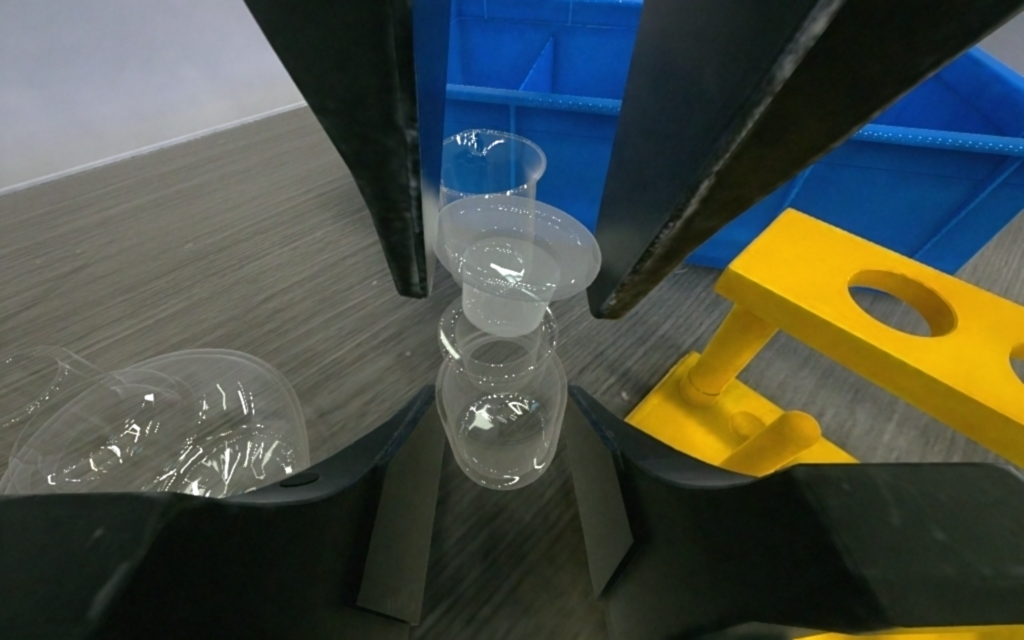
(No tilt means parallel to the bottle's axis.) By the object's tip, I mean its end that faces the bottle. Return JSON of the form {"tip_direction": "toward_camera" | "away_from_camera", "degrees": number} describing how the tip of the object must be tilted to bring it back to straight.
{"tip_direction": "away_from_camera", "degrees": 7}
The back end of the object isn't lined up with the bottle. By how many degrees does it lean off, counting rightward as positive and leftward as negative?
+11°
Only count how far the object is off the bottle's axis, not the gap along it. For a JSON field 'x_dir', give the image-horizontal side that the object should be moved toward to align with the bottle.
left
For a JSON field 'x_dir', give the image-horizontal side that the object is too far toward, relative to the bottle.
right
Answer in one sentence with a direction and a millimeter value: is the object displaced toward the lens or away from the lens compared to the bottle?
It is displaced 1.4 mm away from the lens.
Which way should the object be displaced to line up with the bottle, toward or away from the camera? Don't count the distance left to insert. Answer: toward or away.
toward
